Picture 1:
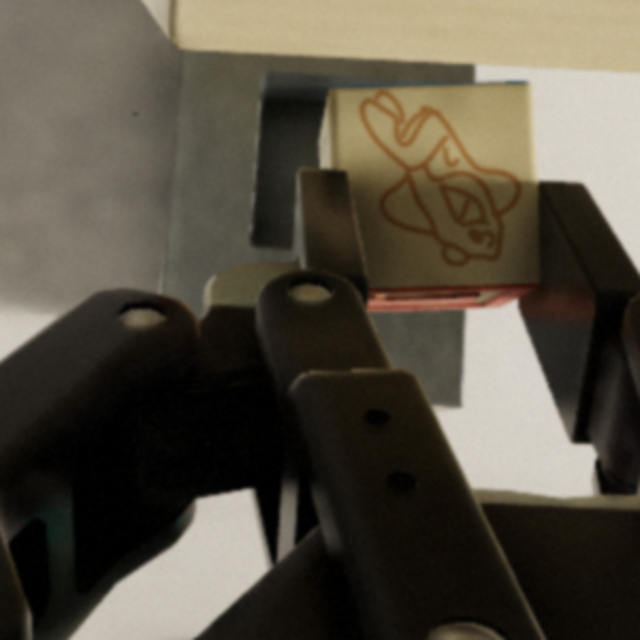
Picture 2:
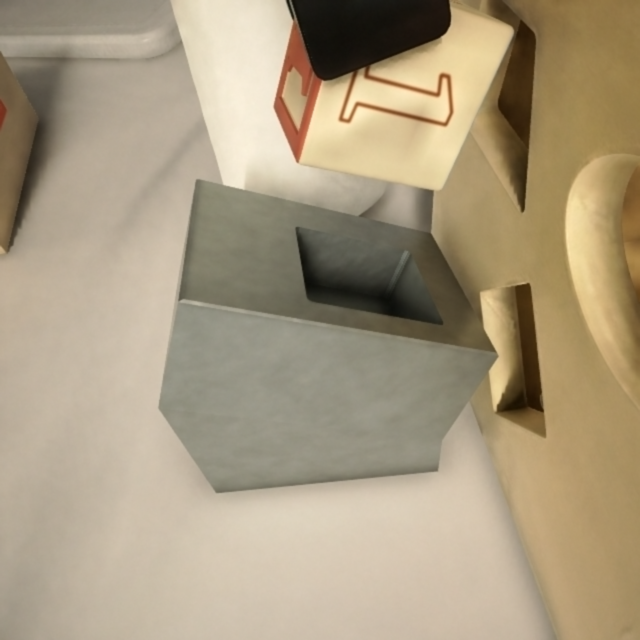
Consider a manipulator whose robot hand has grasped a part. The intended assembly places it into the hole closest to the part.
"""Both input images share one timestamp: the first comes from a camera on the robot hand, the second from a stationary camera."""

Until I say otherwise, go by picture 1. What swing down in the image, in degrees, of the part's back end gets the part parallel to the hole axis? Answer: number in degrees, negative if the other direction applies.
-1
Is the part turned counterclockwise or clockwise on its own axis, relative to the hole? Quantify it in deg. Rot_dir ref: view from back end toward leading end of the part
counterclockwise, 5°
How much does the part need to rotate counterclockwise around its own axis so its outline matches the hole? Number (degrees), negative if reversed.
-5
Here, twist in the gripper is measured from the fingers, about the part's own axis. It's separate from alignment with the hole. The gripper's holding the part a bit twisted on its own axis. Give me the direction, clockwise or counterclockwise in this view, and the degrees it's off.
Counterclockwise, 4°
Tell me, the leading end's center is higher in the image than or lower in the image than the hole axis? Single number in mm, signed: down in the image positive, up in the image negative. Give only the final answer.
18
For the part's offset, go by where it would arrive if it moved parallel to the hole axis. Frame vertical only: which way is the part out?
Toward the bottom
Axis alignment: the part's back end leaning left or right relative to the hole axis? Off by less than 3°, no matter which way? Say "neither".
neither
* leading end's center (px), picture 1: [410, 220]
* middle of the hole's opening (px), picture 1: [344, 163]
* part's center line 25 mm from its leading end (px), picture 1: [430, 193]
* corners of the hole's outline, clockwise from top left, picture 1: [261, 70], [437, 82], [429, 258], [249, 246]
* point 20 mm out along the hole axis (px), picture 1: [351, 137]
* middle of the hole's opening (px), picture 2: [365, 272]
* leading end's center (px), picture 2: [352, 149]
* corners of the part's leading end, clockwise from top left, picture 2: [271, 108], [395, 136], [443, 194], [295, 166]
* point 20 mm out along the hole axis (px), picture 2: [393, 206]
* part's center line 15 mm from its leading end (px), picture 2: [376, 74]
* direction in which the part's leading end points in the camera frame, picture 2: [-0.27, 0.77, 0.58]
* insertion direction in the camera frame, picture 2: [-0.30, 0.76, 0.57]
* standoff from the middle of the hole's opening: 34 mm
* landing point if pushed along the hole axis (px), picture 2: [306, 281]
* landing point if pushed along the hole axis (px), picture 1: [388, 253]
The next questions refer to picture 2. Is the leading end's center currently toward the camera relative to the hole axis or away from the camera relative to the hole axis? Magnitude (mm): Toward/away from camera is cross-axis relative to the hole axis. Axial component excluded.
toward, 15 mm
